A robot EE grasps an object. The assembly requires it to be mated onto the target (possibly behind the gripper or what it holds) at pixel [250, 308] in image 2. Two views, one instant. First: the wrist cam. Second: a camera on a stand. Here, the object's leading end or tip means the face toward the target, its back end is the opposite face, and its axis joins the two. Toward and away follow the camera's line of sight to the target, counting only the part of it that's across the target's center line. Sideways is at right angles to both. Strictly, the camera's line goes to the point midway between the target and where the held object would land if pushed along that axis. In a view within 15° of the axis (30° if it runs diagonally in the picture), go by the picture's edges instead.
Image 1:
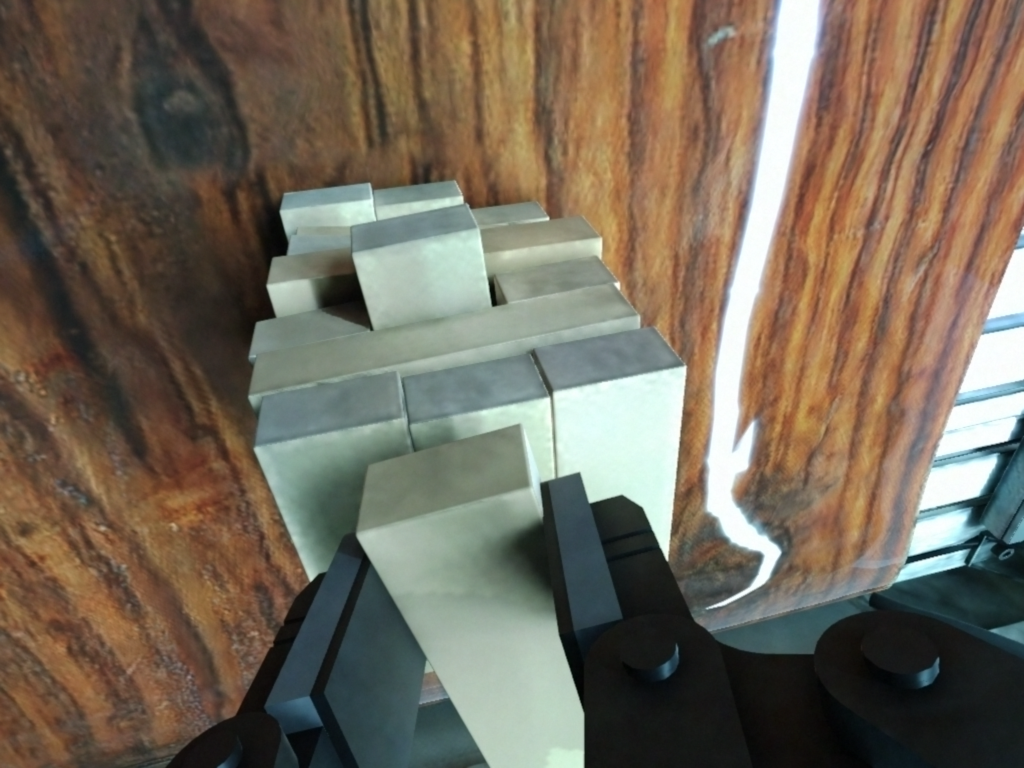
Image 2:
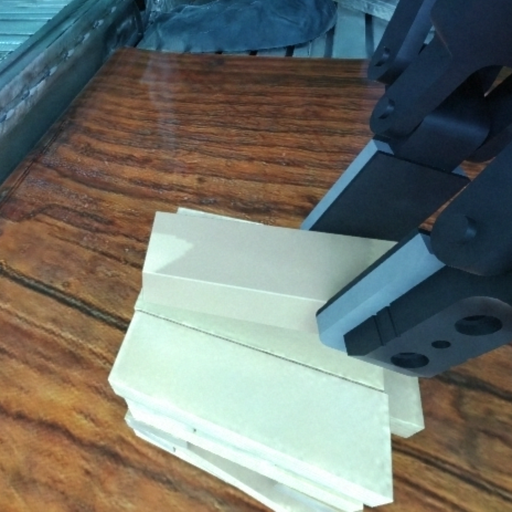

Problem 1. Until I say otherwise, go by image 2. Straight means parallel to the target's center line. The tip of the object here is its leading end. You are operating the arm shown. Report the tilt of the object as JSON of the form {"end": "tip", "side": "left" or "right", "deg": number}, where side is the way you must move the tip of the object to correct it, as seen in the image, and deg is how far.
{"end": "tip", "side": "right", "deg": 3}
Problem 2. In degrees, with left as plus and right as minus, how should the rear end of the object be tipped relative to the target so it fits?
+3°
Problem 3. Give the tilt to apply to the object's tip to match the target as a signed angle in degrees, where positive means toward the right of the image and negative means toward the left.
+3°
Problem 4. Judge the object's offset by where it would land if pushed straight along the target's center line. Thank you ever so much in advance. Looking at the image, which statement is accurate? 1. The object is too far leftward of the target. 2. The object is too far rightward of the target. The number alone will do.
2
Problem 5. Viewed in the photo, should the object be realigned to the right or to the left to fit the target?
Left
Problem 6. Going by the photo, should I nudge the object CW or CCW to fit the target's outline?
Nudge it 10° CW.
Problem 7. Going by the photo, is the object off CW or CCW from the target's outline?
It's off 10° CCW.
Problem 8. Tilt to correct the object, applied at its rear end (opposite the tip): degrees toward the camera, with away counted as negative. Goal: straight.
7°
